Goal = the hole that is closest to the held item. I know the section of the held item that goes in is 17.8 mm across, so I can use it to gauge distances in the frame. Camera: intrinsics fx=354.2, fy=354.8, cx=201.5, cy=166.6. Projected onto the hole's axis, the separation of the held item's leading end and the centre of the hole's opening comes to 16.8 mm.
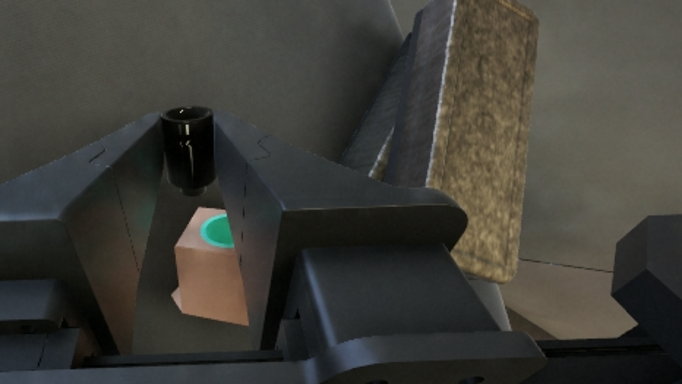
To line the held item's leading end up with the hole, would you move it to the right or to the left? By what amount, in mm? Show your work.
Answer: Leading end at x=193, y=190, hole at x=229, y=229
Gap along the axis ≈ 16.8 mm
Pushed straight in, it lands at x=196, y=229
Its miss has a component of 32.4 px to the left
Scale that way ≈ 2.61 px/mm
Offset = 32.4 / 2.61 = 12.4 mm
So: Right, 12.4 mm
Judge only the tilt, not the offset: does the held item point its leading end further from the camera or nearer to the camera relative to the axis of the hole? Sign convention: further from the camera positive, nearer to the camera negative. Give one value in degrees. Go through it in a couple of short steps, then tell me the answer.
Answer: If it were straight, the held item would be seen about 62° from end-on
It's seen about 61° from end-on
Its tail end leans 62 - 61 = 1° nearer to the camera, so its leading end points further from the camera
So: 1
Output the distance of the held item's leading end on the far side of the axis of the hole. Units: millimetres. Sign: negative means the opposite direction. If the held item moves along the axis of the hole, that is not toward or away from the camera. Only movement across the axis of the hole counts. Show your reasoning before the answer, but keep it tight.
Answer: Leading end at x=193, y=190, hole at x=229, y=229
Gap along the axis ≈ 16.8 mm
Pushed straight in, it lands at x=196, y=229
Its miss has a component of 2.1 px further from the camera
Scale that way ≈ 1.48 px/mm
Offset = 2.1 / 1.48 = 1.4 mm
So: 1.4
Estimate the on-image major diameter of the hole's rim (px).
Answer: 48 px
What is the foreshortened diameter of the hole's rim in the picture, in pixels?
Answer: 28 px
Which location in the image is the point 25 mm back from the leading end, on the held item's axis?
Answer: x=188, y=125
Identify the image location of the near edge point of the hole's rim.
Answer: x=231, y=244
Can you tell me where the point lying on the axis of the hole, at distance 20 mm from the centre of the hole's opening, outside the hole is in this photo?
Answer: x=227, y=182
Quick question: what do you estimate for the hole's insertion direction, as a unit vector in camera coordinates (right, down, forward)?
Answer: [0.07, 0.91, 0.40]
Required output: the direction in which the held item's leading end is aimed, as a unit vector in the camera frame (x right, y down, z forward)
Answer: [0.06, 0.90, 0.42]
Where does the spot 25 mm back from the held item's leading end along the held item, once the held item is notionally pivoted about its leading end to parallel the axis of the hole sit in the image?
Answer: x=187, y=125
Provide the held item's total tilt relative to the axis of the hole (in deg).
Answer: 1 degree
